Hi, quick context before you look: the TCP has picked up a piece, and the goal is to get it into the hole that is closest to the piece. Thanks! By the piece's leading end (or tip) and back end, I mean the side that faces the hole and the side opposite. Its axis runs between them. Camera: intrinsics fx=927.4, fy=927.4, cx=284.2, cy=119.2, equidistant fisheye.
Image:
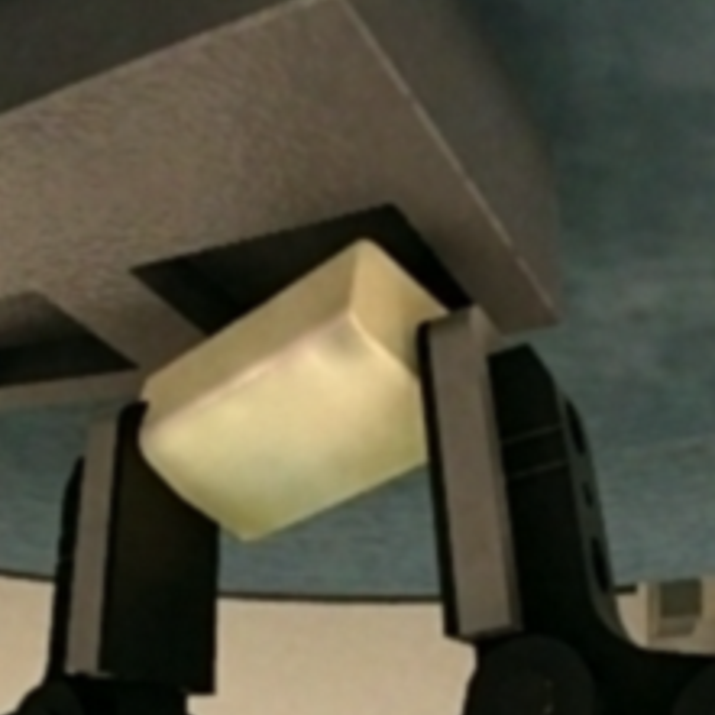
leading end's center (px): [311, 360]
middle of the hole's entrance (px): [300, 290]
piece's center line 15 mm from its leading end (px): [295, 444]
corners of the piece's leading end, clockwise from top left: [151, 370], [363, 230], [486, 344], [270, 460]
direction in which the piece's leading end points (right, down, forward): [0.15, -0.50, 0.85]
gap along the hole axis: 11.3 mm
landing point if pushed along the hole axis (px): [320, 290]
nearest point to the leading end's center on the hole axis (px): [290, 360]
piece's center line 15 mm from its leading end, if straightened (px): [298, 462]
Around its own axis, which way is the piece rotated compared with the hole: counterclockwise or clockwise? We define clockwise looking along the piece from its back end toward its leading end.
counterclockwise
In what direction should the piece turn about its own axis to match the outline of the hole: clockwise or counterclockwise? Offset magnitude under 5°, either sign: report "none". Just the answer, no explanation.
clockwise
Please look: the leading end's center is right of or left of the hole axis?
right
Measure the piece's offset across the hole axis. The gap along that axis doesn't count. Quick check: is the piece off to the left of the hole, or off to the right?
It's off to the right.
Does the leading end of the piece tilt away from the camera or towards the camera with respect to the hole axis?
away
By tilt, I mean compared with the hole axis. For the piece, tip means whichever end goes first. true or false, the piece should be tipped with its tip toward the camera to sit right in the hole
true
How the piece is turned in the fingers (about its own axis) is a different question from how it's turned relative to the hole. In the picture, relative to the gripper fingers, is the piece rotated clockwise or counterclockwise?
It's rotated counterclockwise.
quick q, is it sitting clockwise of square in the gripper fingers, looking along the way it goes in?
no
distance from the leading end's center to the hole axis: 2.9 mm
